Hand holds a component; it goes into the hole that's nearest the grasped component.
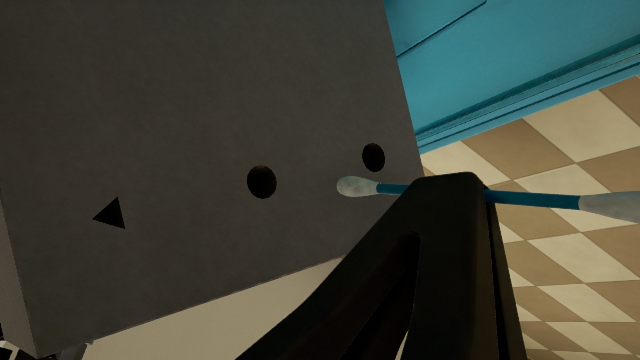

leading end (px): (339, 185)
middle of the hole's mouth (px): (262, 181)
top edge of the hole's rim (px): (257, 165)
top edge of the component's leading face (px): (338, 177)
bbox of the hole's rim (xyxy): [246, 165, 276, 198]
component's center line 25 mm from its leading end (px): (414, 190)
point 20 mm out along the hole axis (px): (301, 170)
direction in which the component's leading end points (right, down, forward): [-0.58, -0.04, 0.81]
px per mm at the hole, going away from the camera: 3.2
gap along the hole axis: 26.8 mm
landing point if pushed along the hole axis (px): (282, 198)
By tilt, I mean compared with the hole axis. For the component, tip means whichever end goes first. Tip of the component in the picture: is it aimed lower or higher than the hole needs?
higher
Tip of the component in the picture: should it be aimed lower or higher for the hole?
lower
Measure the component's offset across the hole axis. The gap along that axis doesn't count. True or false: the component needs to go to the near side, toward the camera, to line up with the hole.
True
